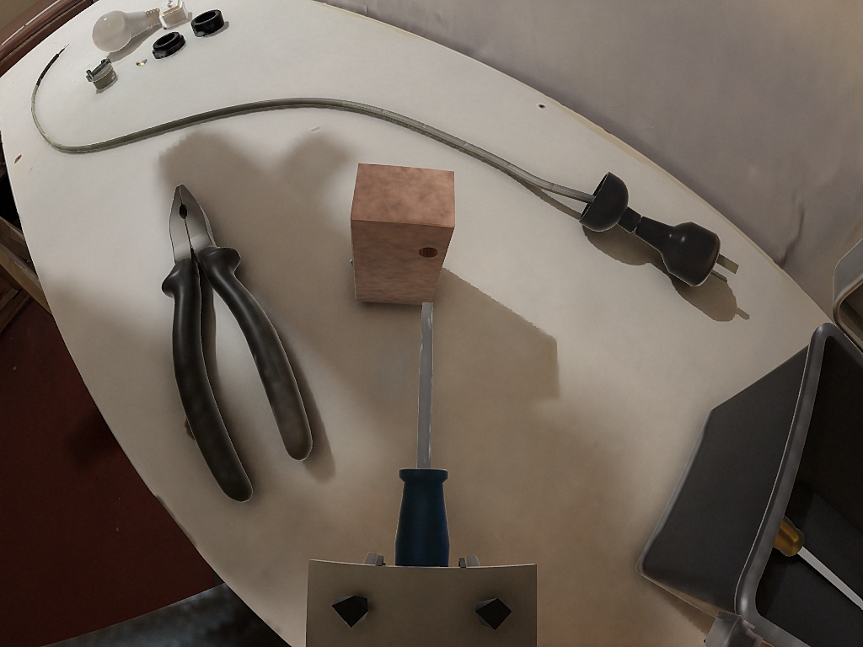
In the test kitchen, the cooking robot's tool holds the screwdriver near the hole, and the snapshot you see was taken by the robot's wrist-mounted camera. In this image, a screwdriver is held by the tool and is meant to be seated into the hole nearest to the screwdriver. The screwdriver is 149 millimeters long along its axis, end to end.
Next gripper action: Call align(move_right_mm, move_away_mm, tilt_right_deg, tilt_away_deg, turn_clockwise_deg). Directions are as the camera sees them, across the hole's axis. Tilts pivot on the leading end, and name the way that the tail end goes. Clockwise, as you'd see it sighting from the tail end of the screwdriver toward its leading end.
align(-0.2, 6.0, 0, -1, 0)
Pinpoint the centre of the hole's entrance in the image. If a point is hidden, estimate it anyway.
(428, 252)
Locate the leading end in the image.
(427, 302)
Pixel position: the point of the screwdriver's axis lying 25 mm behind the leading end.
(426, 362)
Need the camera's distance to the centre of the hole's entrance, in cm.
18.8 cm
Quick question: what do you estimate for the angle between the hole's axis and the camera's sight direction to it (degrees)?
58°
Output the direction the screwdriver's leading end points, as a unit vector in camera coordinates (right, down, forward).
[0.02, -0.93, 0.36]
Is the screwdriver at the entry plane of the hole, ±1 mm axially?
no
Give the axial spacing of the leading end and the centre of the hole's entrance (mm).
27 mm
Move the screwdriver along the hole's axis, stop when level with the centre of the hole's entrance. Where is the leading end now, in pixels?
(428, 245)
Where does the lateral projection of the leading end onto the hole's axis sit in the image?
(427, 308)
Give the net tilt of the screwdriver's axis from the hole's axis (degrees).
1°
